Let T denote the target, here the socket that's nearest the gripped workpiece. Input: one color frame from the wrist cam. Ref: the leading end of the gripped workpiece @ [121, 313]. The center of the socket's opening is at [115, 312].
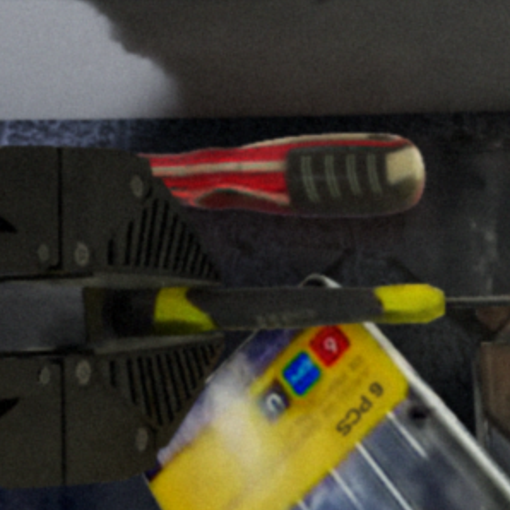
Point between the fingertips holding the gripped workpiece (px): [178, 311]
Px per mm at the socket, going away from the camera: 1.5
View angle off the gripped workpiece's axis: 66.7 degrees
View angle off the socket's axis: 66.5 degrees
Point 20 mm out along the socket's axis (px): [185, 309]
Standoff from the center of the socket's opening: 0.6 mm
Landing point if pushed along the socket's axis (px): [119, 313]
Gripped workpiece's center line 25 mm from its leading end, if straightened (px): [207, 309]
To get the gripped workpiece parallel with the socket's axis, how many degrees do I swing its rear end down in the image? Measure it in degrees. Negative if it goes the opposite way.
-0.7
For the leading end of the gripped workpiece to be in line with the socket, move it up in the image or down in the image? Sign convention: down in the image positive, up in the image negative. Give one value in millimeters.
-0.2
